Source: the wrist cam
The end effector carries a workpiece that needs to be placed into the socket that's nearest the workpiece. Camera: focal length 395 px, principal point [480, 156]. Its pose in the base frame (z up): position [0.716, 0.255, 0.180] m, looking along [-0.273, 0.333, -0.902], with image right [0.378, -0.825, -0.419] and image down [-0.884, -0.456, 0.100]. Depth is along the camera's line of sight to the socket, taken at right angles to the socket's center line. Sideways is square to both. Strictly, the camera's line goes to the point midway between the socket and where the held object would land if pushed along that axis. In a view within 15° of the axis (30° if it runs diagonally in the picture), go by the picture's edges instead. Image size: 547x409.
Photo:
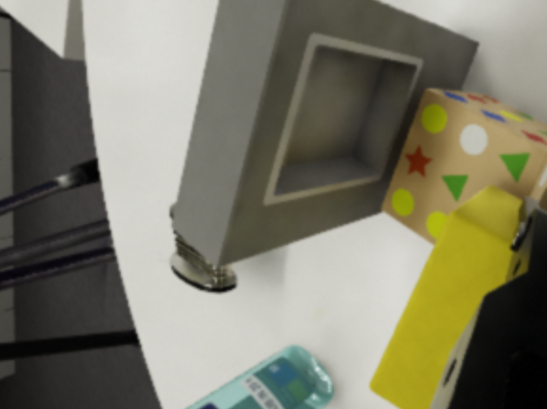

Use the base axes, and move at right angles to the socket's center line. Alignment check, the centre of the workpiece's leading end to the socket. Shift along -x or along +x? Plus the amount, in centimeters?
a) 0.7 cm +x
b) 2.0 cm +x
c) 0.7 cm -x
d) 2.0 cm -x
b
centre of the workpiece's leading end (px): [438, 267]
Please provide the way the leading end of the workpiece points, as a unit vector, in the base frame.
[0.01, 0.98, 0.19]
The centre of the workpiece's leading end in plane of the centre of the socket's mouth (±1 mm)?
no
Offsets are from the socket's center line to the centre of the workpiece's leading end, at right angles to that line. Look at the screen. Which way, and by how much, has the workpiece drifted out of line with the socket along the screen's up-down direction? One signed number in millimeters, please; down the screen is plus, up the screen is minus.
+24 mm
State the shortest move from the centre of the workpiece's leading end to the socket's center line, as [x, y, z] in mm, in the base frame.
[20.0, 0.0, -13.4]
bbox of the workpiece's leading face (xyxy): [365, 182, 489, 390]
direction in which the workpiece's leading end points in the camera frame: [-0.88, -0.44, 0.16]
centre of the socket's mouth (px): [353, 123]
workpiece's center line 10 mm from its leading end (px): [468, 284]
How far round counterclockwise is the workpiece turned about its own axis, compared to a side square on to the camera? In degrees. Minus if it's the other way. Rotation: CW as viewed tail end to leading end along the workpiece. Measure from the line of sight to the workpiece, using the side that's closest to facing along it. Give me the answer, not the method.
25
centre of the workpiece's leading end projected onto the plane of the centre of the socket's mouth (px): [308, 177]
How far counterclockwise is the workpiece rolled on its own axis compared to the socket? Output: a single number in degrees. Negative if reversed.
-8
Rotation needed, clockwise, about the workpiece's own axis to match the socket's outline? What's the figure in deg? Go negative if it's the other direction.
-8
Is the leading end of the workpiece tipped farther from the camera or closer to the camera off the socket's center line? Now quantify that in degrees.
closer, 10 degrees
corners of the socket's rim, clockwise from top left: [316, 43], [418, 65], [378, 175], [272, 196]
